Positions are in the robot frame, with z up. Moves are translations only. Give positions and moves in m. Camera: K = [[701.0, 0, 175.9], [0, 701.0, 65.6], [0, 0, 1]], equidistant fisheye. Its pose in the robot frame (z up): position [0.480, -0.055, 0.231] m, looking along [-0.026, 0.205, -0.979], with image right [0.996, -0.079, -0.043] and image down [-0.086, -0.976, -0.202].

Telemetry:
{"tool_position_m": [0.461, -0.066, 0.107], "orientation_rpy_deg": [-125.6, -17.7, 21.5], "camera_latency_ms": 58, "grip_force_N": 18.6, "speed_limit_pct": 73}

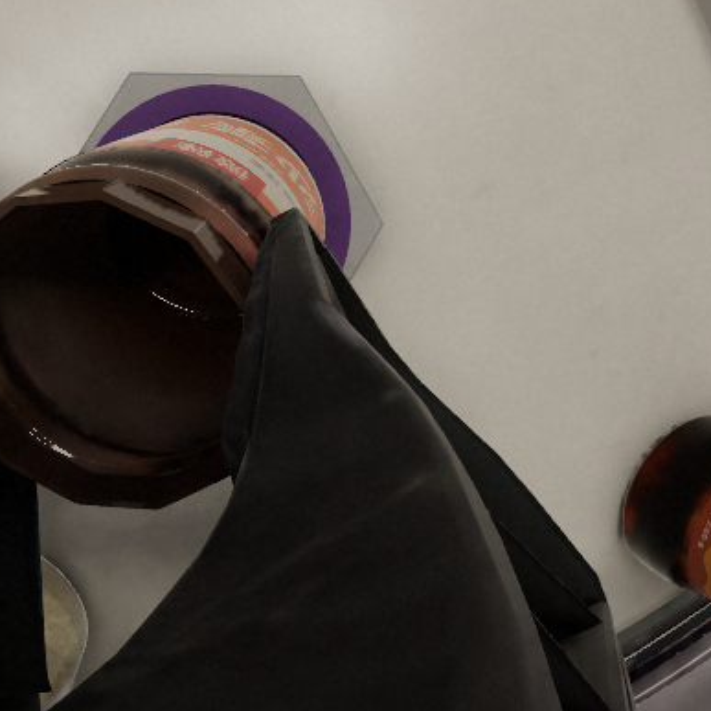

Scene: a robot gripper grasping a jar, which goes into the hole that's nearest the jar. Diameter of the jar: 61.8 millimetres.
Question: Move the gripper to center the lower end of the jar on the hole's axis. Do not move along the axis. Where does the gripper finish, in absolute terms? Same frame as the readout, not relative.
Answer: [0.460, -0.066, 0.107]
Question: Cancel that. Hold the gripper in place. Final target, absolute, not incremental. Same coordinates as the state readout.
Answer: [0.461, -0.066, 0.107]
